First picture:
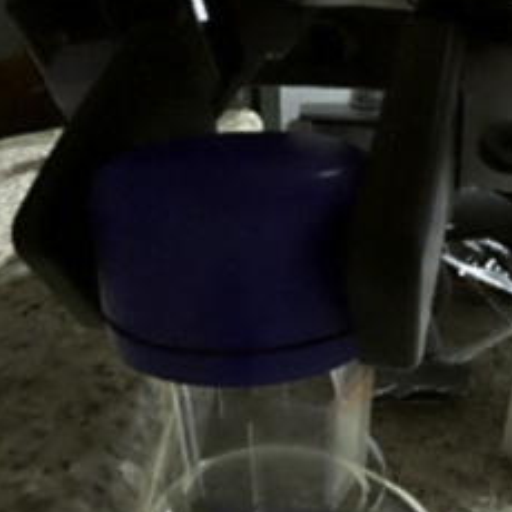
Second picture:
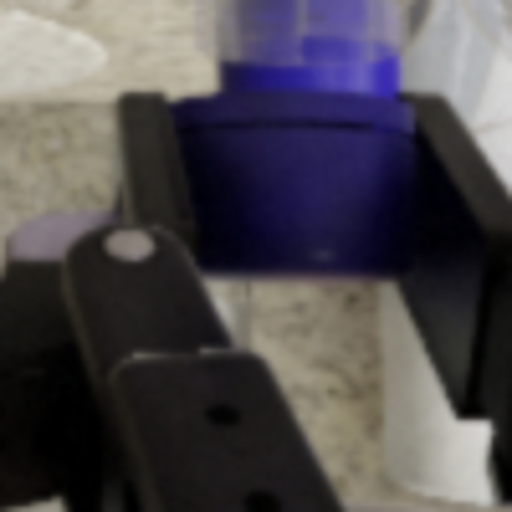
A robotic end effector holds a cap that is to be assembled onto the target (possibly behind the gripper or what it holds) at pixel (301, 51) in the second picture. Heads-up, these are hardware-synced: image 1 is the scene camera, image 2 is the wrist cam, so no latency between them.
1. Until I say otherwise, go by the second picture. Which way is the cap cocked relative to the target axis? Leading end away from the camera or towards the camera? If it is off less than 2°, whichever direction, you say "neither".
Away
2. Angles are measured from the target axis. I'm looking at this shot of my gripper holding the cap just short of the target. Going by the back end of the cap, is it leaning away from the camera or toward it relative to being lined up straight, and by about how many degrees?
Toward the camera, 3.3°
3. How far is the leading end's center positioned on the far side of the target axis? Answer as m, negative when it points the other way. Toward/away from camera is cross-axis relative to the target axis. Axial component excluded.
0.002
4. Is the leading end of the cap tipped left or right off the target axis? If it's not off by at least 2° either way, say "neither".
neither
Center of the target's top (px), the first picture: [268, 361]
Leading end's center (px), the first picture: [243, 319]
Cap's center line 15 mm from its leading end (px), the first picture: [237, 192]
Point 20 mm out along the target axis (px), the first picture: [261, 207]
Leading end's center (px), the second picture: [284, 111]
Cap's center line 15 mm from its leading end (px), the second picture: [287, 236]
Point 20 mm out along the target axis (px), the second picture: [305, 218]
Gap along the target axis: 0.007 m
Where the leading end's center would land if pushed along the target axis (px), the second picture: [282, 53]
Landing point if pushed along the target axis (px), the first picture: [247, 370]
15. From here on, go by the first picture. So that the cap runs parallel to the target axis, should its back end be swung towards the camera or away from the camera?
Towards
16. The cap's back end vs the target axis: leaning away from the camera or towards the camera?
Away
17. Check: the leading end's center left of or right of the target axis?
Left
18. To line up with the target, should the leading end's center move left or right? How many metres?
0.003 m right
